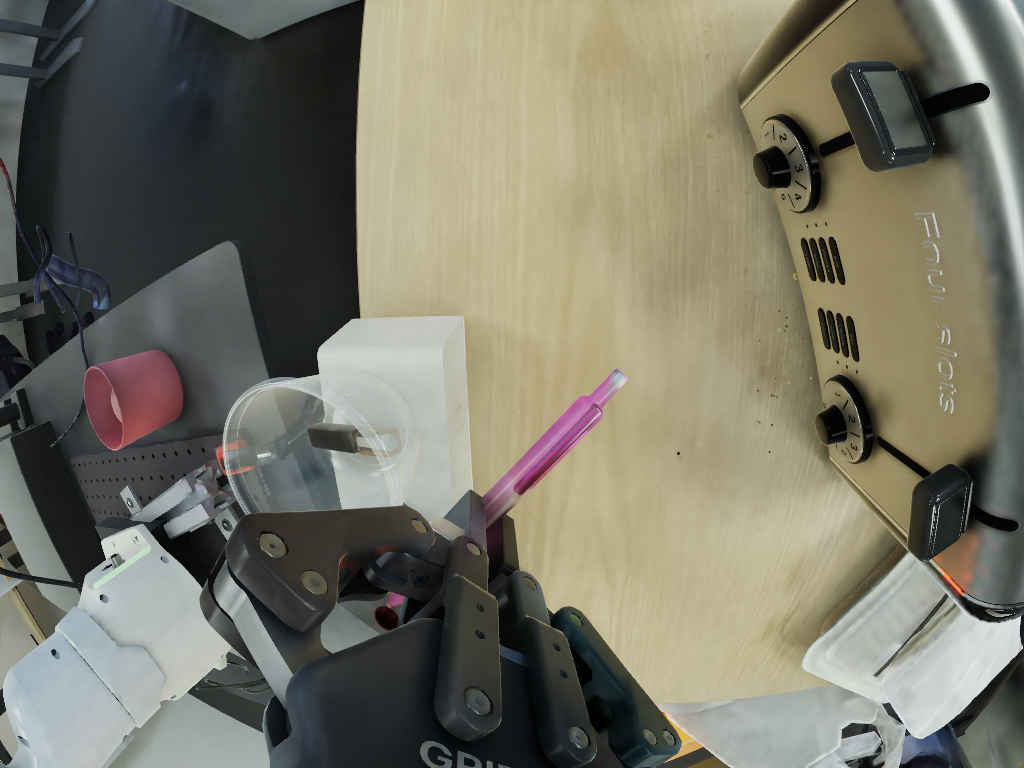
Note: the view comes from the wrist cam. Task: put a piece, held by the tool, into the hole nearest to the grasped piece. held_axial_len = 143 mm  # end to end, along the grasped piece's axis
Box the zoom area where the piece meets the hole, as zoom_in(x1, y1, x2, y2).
zoom_in(340, 550, 440, 650)
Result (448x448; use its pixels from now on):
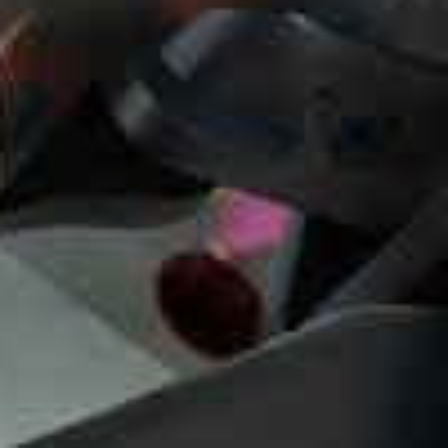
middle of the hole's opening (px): [212, 306]
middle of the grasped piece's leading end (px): [218, 249]
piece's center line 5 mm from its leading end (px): [243, 226]
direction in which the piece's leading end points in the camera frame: [-0.65, 0.72, 0.23]
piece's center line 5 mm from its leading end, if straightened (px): [242, 229]
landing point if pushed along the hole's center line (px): [202, 262]
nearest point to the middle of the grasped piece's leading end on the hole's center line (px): [229, 294]
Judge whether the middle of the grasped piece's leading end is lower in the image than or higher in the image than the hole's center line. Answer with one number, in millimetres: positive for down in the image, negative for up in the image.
-4
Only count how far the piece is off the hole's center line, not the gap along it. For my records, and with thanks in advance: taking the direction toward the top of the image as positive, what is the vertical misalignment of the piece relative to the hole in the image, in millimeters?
+4 mm
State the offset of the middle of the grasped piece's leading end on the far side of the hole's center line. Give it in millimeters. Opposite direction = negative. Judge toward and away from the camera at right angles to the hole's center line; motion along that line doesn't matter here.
3
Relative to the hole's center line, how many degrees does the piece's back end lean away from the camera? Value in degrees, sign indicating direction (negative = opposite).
5
